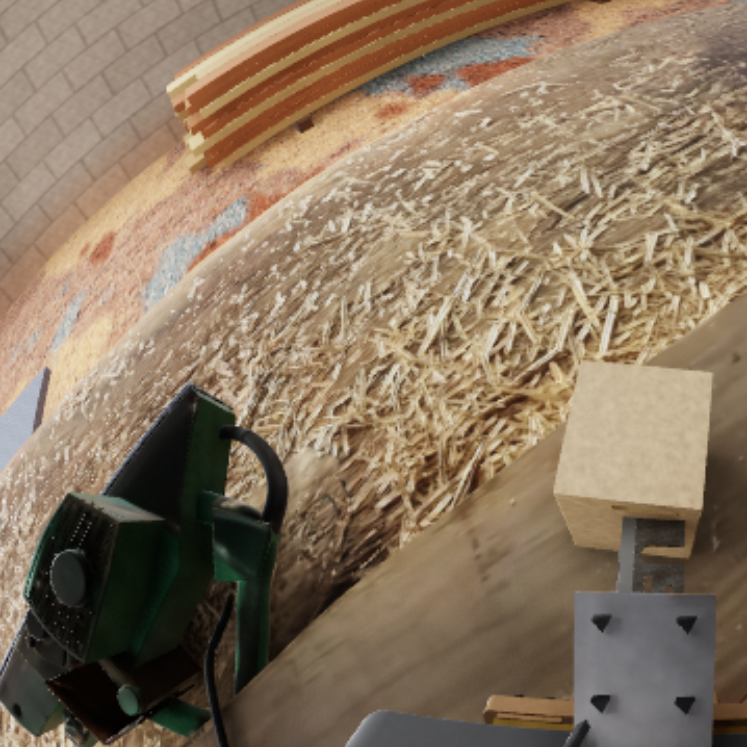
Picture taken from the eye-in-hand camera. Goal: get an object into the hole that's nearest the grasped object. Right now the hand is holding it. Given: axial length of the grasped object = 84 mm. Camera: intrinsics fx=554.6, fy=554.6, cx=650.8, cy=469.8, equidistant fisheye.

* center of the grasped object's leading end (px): (653, 519)
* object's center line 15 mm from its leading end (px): (652, 555)
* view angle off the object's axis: 67.7°
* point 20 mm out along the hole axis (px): (639, 560)
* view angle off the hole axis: 69.7°
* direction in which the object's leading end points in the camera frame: [0.05, -0.89, 0.46]
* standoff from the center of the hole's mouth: 2.4 mm
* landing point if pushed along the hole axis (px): (654, 513)
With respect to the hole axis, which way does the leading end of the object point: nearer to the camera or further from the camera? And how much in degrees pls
further, 2.8°
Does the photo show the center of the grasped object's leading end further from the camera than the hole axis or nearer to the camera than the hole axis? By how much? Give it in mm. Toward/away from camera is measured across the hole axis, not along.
Can't tell exactly from this view: somewhere between 2.0 mm nearer and 9.0 mm further. I'd look again from closer, or from another side.
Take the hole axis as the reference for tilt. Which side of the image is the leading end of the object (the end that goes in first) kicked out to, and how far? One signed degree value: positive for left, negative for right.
3.8°
